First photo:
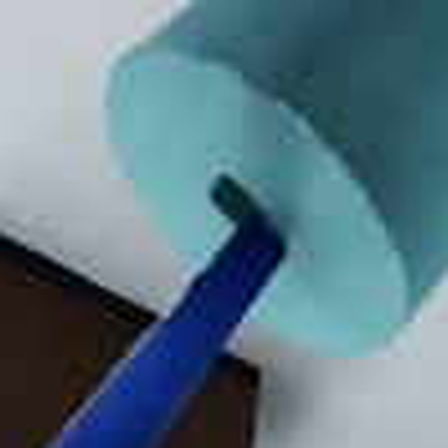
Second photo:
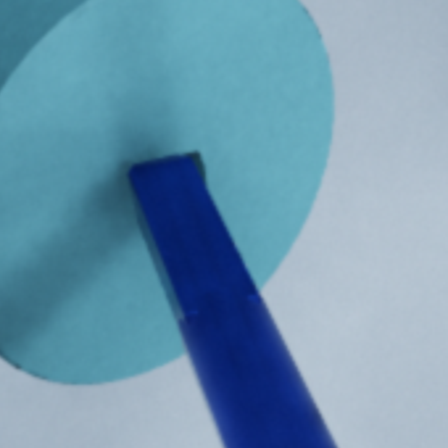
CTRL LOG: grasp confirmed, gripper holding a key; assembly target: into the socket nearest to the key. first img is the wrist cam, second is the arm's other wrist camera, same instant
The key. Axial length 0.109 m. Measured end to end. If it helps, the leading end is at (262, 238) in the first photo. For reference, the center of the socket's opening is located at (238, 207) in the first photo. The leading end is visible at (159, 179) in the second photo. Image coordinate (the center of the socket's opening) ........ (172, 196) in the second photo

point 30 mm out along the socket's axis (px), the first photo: (106, 338)
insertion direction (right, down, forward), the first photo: [0.68, -0.53, 0.51]
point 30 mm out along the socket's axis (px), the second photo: (331, 315)
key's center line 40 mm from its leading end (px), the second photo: (257, 400)
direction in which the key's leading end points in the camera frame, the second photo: [-0.35, -0.64, 0.68]
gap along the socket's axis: 0.2 cm
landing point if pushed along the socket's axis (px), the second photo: (147, 170)
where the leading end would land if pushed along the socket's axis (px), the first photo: (272, 228)
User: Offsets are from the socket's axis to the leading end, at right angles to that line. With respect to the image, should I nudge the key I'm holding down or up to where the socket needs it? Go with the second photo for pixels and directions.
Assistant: down
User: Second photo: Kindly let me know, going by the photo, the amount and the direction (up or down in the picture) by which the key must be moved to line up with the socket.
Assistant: Down, 1 mm
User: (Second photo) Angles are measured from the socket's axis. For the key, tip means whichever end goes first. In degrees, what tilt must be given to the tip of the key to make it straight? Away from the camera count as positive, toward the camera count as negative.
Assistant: -17°
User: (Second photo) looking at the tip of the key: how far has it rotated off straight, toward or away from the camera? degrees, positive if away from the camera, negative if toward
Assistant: +17°
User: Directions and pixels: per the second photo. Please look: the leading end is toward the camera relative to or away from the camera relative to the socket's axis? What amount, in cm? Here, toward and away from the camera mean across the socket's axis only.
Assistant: toward, 0.7 cm
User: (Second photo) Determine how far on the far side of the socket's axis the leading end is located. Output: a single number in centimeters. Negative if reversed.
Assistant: -0.7
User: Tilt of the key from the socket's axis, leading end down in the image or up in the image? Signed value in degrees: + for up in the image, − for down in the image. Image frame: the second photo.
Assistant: 17
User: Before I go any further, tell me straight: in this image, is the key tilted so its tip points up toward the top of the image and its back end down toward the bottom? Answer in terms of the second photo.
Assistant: Yes
